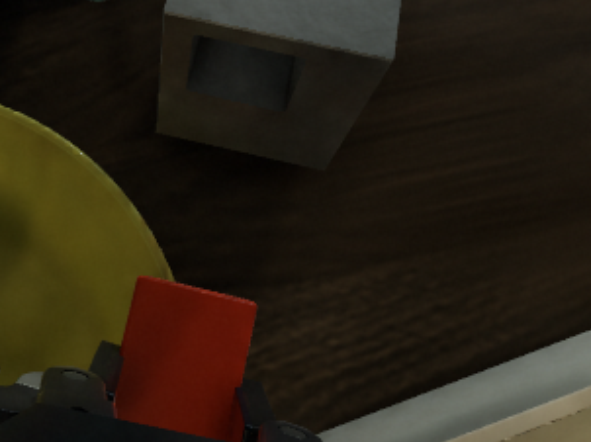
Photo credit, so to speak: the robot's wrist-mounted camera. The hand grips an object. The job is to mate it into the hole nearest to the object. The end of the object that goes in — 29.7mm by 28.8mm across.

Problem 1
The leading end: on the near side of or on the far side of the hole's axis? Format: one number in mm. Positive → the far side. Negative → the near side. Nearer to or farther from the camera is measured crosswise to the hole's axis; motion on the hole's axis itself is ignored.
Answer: +4.2
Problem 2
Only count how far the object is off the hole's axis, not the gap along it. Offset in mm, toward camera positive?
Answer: -4.2 mm
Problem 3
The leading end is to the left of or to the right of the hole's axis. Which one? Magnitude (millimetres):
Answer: 0.1 mm left
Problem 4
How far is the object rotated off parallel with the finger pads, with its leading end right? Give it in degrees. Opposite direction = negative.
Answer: 0
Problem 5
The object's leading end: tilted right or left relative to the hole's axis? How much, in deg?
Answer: 0 degrees
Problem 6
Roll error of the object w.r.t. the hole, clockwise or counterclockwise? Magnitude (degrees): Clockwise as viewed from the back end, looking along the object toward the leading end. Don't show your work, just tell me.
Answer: 1 degree clockwise
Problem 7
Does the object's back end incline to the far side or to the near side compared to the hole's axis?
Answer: Far side
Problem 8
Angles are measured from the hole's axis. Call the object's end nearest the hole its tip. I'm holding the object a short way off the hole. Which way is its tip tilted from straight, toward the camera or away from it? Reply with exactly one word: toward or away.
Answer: toward
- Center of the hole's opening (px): [241, 75]
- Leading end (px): [195, 287]
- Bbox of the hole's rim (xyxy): [185, 34, 307, 112]
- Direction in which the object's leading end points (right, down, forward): [0.23, -0.96, 0.17]
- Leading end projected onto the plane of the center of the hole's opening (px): [239, 83]
